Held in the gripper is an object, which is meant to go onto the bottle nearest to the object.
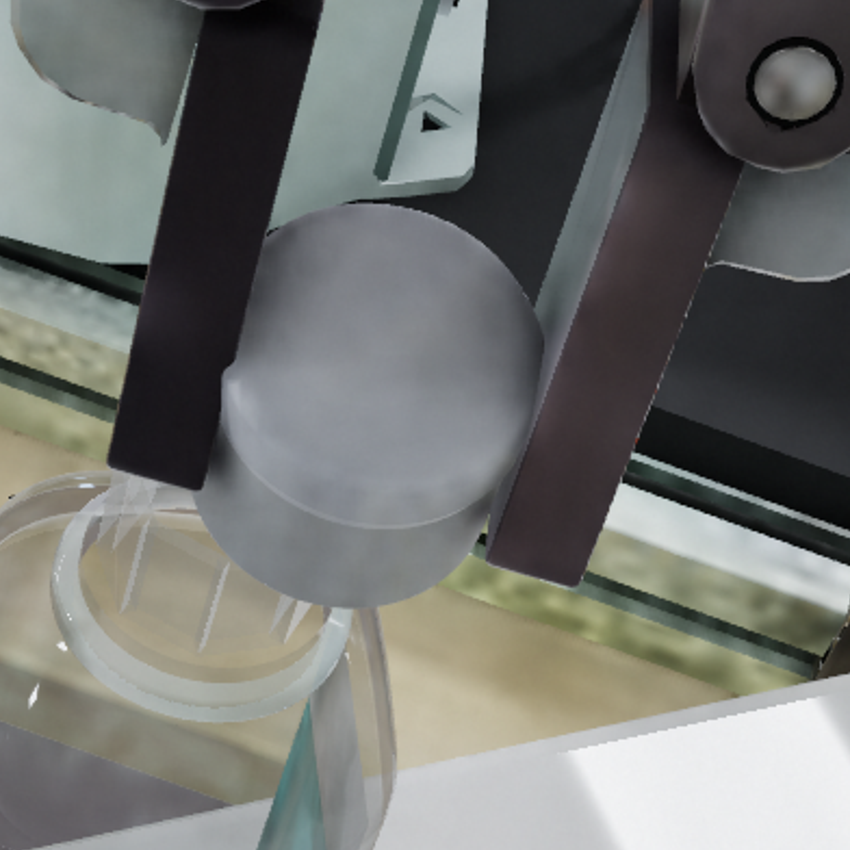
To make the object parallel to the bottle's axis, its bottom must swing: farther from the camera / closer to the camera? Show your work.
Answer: If it were straight, the object would be seen about 44° from end-on
It's seen about 29° from end-on
Its top leans 44 - 29 = 15° closer to the camera, so its bottom points farther from the camera
So: Closer
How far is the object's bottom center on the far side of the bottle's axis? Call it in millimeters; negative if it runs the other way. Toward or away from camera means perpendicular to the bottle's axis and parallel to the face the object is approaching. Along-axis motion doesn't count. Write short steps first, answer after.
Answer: Bottom at (339, 470), bottle at (234, 480)
Gap along the axis ≈ 4.9 mm
Pushed straight on, it lands at (326, 512)
Its miss has a component of 4.8 px closer to the camera
Scale that way ≈ 9.56 px/mm
Offset = 4.8 / 9.56 = 0.5 mm
So: -0.5
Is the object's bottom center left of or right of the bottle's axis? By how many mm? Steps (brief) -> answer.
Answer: Bottom at (339, 470), bottle at (234, 480)
Gap along the axis ≈ 4.9 mm
Pushed straight on, it lands at (326, 512)
Its miss has a component of 97.2 px right
Scale that way ≈ 13.11 px/mm
Offset = 97.2 / 13.11 = 7.4 mm
So: 7.4 mm right
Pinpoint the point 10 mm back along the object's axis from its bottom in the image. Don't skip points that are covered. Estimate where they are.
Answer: (363, 406)
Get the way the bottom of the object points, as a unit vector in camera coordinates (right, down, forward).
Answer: [-0.19, 0.45, 0.87]
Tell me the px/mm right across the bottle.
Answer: 13.1
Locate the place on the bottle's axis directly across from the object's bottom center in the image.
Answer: (246, 437)
